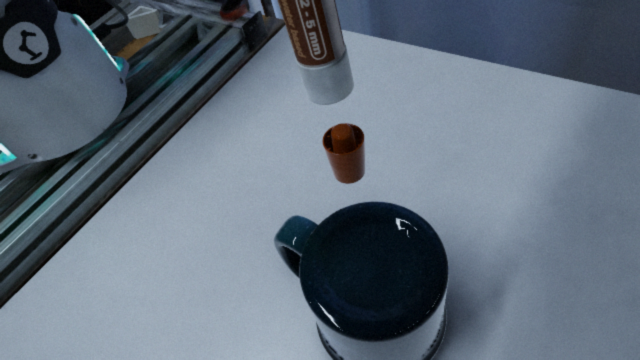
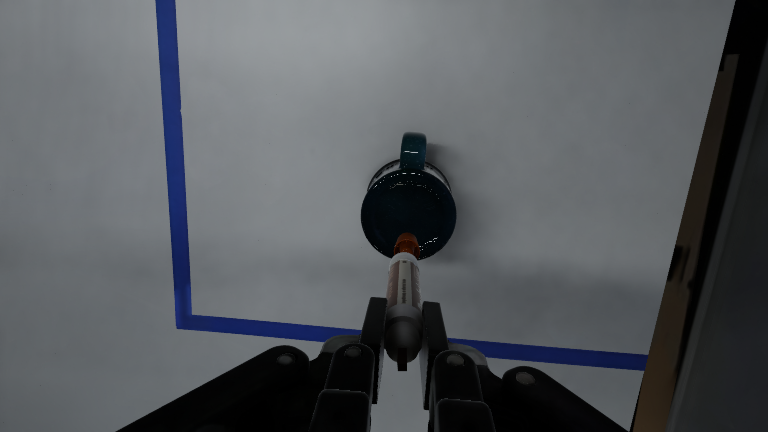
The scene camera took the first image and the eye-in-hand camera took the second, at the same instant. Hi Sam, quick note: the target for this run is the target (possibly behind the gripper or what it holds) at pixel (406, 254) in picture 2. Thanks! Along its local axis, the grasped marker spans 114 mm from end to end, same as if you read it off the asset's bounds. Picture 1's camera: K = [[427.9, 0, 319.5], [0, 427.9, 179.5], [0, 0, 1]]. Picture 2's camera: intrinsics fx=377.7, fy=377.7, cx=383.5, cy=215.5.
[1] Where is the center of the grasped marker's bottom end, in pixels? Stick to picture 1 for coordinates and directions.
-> [330, 88]
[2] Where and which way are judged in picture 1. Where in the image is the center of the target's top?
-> [341, 129]
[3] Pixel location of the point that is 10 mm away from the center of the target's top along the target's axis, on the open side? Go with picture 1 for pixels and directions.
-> [338, 112]
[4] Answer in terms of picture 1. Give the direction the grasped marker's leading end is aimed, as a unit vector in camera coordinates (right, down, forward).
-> [0.23, 0.62, 0.75]
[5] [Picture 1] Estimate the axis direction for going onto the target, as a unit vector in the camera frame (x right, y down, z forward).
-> [0.17, 0.60, 0.78]
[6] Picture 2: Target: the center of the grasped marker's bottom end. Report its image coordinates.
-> [404, 266]
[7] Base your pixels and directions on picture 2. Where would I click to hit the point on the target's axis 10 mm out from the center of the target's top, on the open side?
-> [406, 259]
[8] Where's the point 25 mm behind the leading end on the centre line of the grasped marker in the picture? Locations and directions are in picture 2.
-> [403, 279]
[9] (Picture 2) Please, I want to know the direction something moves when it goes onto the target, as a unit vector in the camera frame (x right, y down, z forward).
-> [0.06, -0.23, 0.97]
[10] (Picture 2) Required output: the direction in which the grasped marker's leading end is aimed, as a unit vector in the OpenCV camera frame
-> [0.06, -0.16, 0.99]
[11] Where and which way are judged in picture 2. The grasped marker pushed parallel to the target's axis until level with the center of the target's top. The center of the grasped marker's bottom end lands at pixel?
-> [404, 253]
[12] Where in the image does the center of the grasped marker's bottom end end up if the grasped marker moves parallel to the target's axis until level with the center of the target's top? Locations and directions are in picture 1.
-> [338, 132]
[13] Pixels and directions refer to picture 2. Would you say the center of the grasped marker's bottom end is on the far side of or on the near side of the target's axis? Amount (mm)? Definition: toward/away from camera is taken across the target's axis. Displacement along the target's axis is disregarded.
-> 0 mm
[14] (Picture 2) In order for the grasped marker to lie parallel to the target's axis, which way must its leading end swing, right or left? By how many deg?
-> 0 degrees
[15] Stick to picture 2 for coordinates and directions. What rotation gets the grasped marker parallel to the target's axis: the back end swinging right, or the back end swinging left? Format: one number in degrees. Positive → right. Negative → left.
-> 0
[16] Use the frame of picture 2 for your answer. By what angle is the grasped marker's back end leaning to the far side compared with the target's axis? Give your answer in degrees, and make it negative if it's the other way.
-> -4
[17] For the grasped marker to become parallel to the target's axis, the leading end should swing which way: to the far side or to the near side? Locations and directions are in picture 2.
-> Near side
